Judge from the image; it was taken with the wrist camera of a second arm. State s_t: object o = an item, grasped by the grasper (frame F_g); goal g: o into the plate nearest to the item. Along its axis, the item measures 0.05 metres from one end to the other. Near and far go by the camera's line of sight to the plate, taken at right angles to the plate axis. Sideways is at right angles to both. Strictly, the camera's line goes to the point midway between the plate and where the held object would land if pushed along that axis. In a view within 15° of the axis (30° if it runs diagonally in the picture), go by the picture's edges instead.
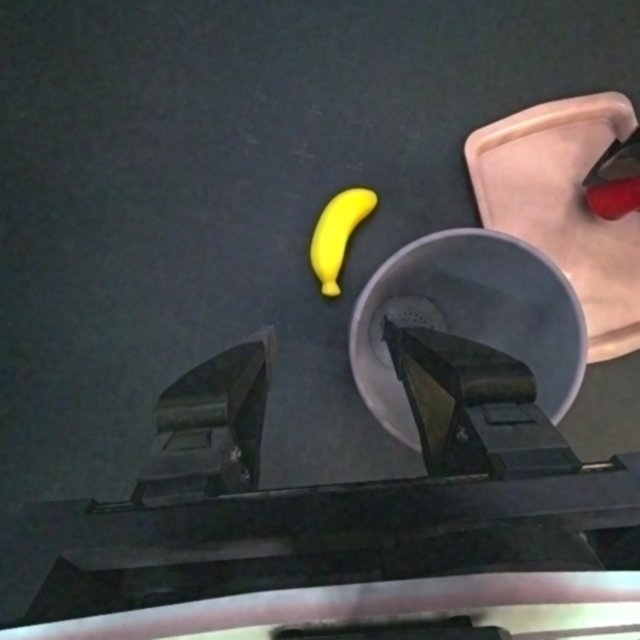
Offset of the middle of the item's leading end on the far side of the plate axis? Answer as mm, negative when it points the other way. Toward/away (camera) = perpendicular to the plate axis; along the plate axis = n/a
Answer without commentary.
25.8

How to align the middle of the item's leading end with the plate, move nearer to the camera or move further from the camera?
Nearer

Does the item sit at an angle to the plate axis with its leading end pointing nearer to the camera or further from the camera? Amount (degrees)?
5 deg nearer

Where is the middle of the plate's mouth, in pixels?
[579, 230]

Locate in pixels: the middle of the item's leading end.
[607, 196]

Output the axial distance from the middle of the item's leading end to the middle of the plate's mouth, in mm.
6.2

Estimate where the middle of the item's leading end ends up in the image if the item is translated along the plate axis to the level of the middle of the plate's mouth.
[600, 199]

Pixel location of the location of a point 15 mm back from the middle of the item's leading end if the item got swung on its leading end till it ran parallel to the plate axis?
[626, 188]

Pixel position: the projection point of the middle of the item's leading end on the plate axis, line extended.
[586, 227]
